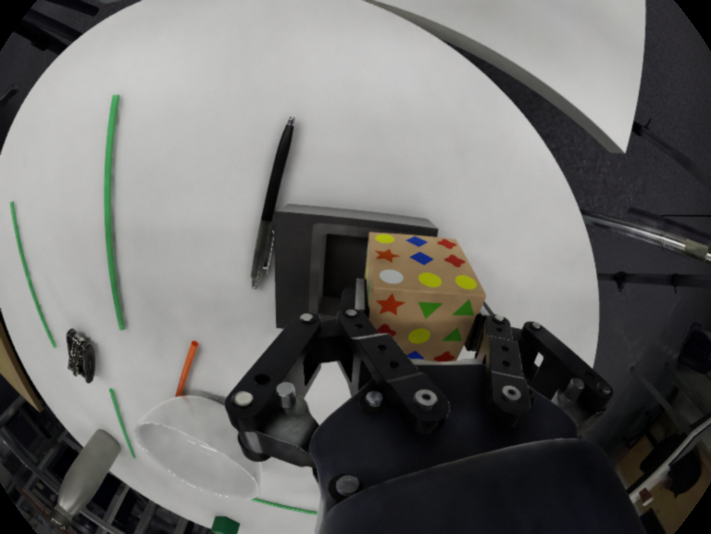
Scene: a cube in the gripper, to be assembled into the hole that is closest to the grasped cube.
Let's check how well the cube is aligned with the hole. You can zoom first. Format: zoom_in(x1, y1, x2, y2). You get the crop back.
zoom_in(310, 140, 610, 440)
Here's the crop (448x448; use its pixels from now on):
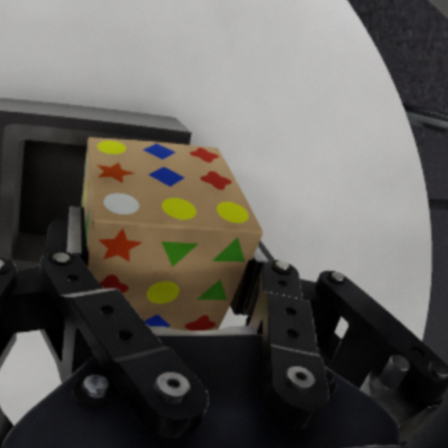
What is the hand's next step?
Swing the cube's back end 3° to the right and 12° nearer to the camera, pivoting on its leading end. Turn it 2° clockwise, as seen from its back end. Move the cube 29.1 mm to the left and 2.8 mm further from the camera. Then guide it straight in.
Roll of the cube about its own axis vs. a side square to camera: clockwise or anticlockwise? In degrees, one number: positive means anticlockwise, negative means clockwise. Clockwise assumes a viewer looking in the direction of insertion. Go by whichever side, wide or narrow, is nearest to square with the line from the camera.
-19
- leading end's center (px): [145, 196]
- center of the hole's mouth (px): [79, 209]
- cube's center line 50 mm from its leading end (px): [161, 280]
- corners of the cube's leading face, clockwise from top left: [87, 135], [219, 146], [190, 246], [77, 240]
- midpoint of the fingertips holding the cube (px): [148, 232]
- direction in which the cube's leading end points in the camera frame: [0.03, -0.56, 0.83]
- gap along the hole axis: 5.4 mm
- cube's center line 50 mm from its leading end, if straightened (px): [167, 254]
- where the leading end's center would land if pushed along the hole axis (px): [143, 191]
